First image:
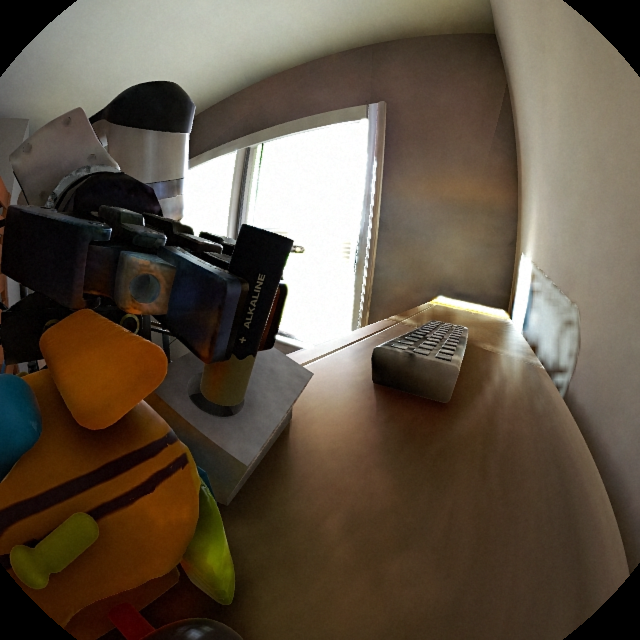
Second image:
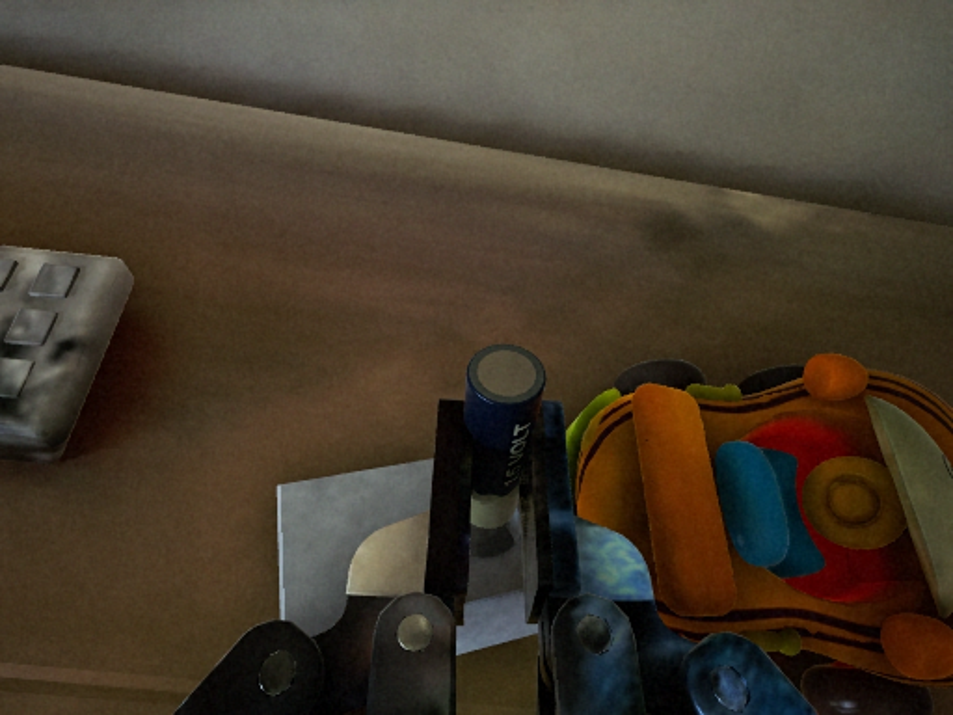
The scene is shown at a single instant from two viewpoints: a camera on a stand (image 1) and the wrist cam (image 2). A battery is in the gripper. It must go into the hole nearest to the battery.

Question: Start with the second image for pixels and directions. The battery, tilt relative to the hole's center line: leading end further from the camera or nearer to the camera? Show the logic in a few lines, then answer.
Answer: Leading end at (487, 503)
50 mm back along its center line: (506, 373)
If it were straight, that would be at (512, 338)
The difference has a component of 31.8 px nearer to the camera
At about 3.37 px/mm, that's 31.8 / 3.37 = 9.4 mm
Its back end leans asin(9.4 / 50) = 11° that way, so its leading end points further from the camera
Final answer: further
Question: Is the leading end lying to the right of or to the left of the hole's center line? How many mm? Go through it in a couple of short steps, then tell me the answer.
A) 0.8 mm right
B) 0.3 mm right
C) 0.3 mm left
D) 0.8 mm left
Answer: Leading end at (487, 503), hole at (481, 521)
Gap along the axis ≈ 2.8 mm
Pushed straight in, it lands at (486, 510)
Its miss has a component of 3.4 px to the right
Scale that way ≈ 4.11 px/mm
Offset = 3.4 / 4.11 = 0.8 mm
Final answer: A
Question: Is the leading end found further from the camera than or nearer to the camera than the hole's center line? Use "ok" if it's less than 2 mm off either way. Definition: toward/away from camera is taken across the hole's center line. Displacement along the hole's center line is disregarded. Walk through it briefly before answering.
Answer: The second image: leading end at (487, 503), hole at (481, 521)
The first image: leading end at (221, 395), hole at (216, 393)
Let g be the gap along the axis, d the offset away from the second image's camera, and s the offset to the right in the second image
s ≈ 0.8 mm
In the second image it looks 4.3 mm out along the axis: 0.58 g + 0.81 d = 4.3
In the first image it looks 0.0 mm out along the axis: 0.73 g - 0.49 d - 0.49 s = 0.0
Solving: g = 2.8 mm, d = 3.3 mm
Final answer: further
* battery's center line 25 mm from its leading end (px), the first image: (240, 321)
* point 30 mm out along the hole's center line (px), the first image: (248, 316)
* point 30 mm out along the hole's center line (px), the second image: (493, 434)
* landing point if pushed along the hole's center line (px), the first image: (219, 401)
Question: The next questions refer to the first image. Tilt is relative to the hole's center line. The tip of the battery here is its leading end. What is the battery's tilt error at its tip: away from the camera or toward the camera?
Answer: The tip is off by 8° toward the camera.
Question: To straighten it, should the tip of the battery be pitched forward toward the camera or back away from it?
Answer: The tip should be pitched back away from the camera.
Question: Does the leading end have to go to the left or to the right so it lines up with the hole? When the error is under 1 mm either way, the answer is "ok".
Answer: left
